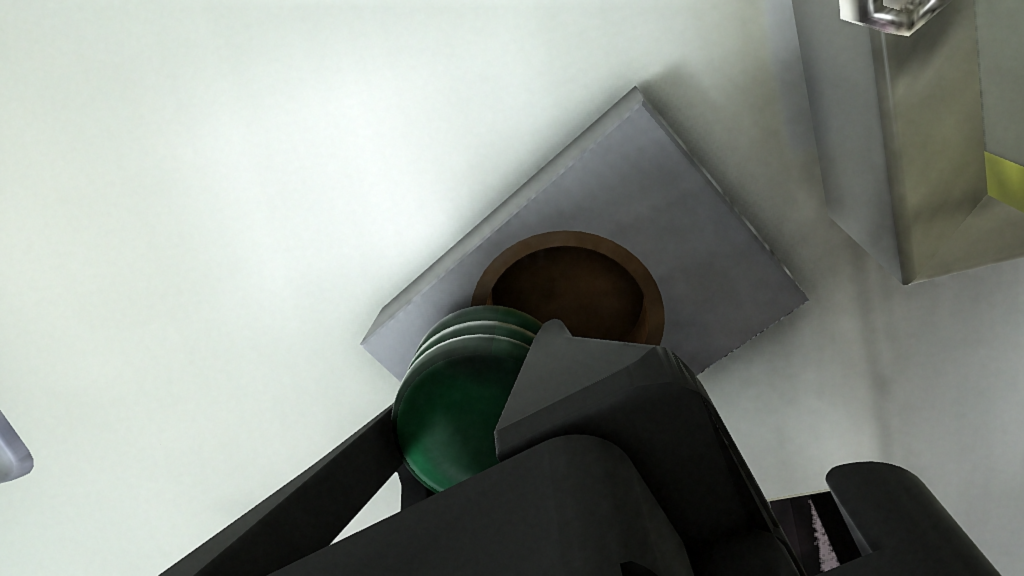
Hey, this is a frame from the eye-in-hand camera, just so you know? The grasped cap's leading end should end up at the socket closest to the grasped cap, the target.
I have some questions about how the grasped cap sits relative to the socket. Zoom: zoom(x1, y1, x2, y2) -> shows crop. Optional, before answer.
zoom(180, 70, 660, 550)
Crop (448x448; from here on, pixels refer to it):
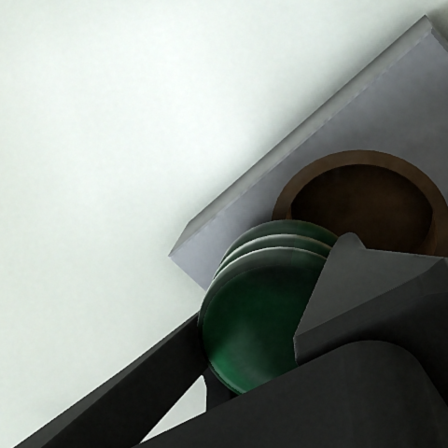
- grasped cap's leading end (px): [290, 286]
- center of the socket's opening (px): [360, 235]
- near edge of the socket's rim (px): [371, 164]
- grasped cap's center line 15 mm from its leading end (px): [285, 319]
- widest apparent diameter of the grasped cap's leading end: 148 px
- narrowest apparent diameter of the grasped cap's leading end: 131 px
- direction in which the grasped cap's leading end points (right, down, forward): [0.05, -0.34, 0.94]
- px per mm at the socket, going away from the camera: 3.8
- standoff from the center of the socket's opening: 7.0 mm
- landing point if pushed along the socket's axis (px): [293, 271]

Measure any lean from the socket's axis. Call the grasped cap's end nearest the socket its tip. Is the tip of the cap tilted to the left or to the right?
The tip is tilted to the left.

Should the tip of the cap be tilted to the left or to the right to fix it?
The tip should be tilted to the right.

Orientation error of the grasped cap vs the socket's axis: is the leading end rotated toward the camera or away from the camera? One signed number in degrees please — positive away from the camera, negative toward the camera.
4.7

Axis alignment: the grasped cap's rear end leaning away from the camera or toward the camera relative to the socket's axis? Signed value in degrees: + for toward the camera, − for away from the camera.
4.7

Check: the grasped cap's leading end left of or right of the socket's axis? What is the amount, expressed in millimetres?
left, 14.5 mm

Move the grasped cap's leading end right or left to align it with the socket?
right

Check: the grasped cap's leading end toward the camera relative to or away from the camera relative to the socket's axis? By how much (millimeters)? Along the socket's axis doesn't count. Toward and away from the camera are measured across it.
away, 12.3 mm

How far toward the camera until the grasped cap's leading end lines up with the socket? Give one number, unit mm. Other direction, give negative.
12.3
